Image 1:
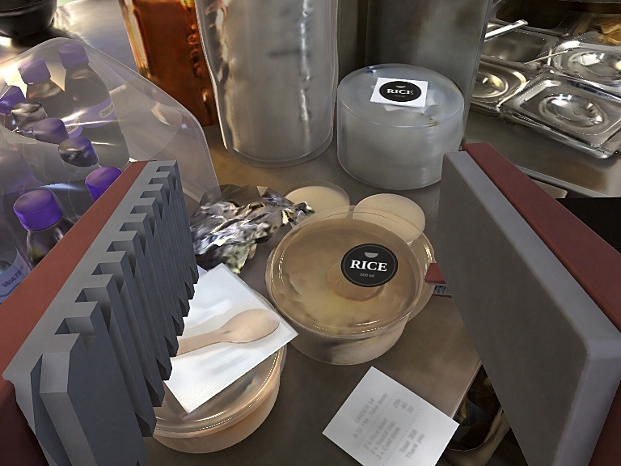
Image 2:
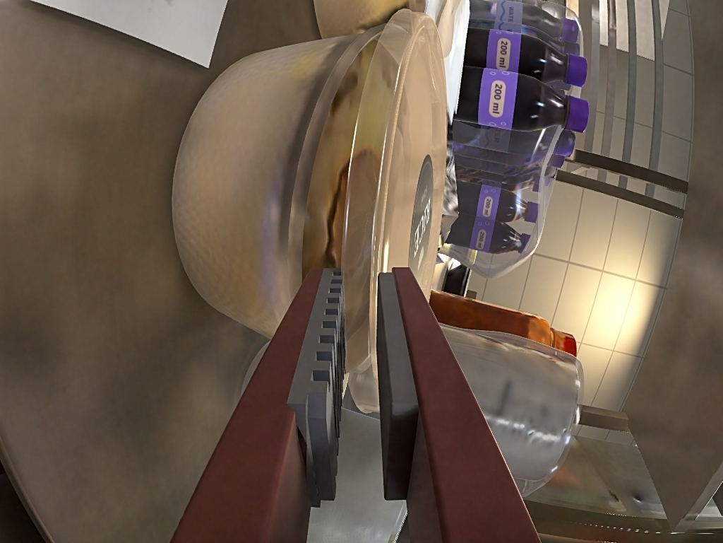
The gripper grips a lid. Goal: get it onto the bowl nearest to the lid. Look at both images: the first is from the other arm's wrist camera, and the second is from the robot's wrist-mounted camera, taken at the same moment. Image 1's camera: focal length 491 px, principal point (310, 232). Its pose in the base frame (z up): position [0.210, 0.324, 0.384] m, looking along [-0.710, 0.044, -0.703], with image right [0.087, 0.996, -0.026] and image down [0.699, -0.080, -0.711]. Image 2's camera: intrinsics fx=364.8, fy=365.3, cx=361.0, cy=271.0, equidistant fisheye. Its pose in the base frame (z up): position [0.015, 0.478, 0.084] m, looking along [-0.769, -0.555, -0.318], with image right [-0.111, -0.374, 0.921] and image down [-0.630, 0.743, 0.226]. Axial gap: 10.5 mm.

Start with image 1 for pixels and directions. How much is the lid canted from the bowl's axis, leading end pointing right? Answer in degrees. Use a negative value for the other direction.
6
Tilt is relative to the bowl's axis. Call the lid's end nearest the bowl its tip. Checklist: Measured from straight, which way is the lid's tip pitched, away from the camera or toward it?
The tip is pitched 2° away from the camera.
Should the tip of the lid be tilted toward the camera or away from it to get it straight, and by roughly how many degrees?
Toward the camera, 2°
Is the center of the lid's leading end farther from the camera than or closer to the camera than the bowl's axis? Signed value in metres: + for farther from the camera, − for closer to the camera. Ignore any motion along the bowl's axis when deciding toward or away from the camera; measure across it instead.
-0.0032
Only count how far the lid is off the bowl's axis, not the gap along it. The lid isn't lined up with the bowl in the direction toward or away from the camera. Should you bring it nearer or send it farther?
Farther
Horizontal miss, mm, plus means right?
8.0 mm
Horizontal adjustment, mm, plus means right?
-8.0 mm
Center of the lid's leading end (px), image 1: (351, 266)
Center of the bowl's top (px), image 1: (342, 270)
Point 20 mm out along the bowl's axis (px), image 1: (343, 255)
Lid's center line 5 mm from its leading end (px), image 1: (351, 262)
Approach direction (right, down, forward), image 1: [0.03, 0.71, 0.70]
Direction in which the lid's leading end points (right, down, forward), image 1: [0.12, 0.69, 0.72]
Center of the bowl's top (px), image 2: (391, 205)
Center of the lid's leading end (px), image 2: (410, 213)
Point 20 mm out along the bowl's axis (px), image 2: (438, 214)
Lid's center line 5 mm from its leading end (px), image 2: (423, 214)
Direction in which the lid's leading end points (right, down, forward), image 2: [-0.95, -0.14, 0.27]
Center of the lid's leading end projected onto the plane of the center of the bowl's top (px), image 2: (384, 208)
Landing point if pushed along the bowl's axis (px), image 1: (351, 273)
